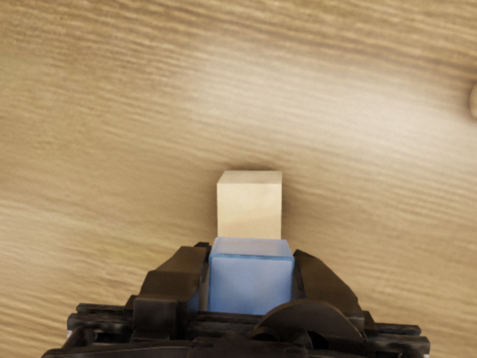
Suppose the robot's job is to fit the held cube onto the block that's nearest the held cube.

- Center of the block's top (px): (249, 247)
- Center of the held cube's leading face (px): (249, 273)
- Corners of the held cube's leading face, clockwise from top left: (214, 236), (287, 239), (283, 311), (211, 307)
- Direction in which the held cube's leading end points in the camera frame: [0.02, -0.07, 1.00]
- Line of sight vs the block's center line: 22.2°
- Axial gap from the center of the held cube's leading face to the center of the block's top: 27.3 mm
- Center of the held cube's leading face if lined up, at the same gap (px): (244, 272)

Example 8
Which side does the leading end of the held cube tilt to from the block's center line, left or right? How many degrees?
Left, 2.8°

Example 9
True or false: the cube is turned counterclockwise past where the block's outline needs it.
False

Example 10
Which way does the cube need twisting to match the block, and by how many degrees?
Counterclockwise, 2.4°

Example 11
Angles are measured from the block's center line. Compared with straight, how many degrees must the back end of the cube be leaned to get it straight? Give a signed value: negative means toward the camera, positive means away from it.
+9.8°

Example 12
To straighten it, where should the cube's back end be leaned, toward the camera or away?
It should be leaned away from the camera.

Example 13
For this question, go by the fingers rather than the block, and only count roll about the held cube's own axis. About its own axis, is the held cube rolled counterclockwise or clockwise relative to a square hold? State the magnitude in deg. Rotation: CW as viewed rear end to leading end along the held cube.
Counterclockwise, 0.9°
